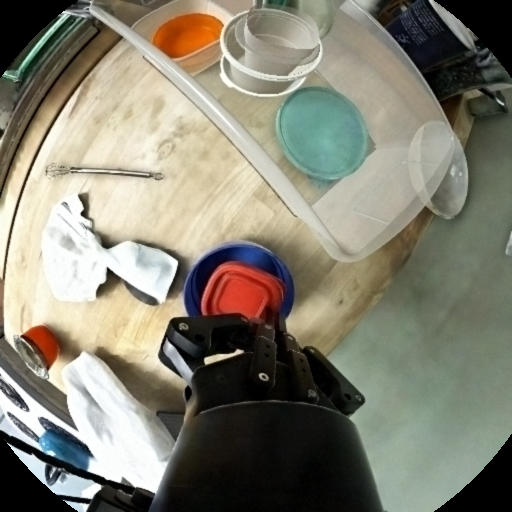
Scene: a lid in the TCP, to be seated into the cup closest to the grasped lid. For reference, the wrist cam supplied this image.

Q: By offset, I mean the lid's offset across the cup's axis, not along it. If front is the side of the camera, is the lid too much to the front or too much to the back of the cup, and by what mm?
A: Too much to the front, 4 mm.

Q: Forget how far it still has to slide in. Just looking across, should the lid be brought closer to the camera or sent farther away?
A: farther away

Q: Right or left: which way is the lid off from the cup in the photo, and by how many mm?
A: Right, 4 mm

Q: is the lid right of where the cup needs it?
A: yes

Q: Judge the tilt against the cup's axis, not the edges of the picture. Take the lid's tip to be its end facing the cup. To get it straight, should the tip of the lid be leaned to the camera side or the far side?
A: Lean it 6° to the camera side.

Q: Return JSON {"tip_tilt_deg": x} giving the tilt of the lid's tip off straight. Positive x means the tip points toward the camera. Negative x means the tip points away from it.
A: {"tip_tilt_deg": -6}

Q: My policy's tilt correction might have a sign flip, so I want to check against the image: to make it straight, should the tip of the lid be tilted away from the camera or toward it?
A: The tip should be tilted toward the camera.

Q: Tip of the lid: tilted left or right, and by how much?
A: Right by 11°
